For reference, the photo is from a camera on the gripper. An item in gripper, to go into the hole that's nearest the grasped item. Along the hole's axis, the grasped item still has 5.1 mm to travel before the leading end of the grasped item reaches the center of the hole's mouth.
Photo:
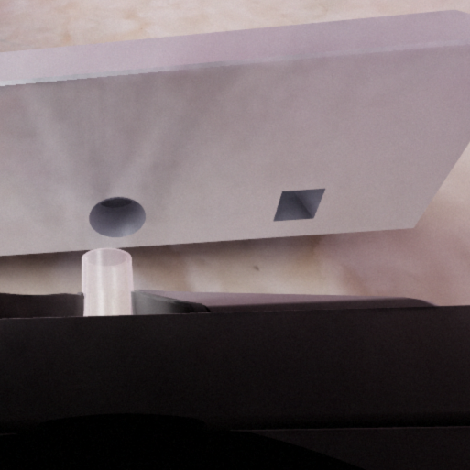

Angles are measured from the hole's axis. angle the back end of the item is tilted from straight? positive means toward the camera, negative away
-16°

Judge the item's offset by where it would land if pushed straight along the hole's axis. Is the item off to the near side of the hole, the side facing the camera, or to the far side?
far

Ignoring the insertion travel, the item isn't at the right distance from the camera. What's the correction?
Bring it closer to the camera.

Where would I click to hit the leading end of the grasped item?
(106, 258)

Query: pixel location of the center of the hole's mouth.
(117, 218)

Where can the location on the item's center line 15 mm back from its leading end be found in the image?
(108, 310)

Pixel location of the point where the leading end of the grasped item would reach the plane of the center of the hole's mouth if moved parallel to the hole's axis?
(105, 245)
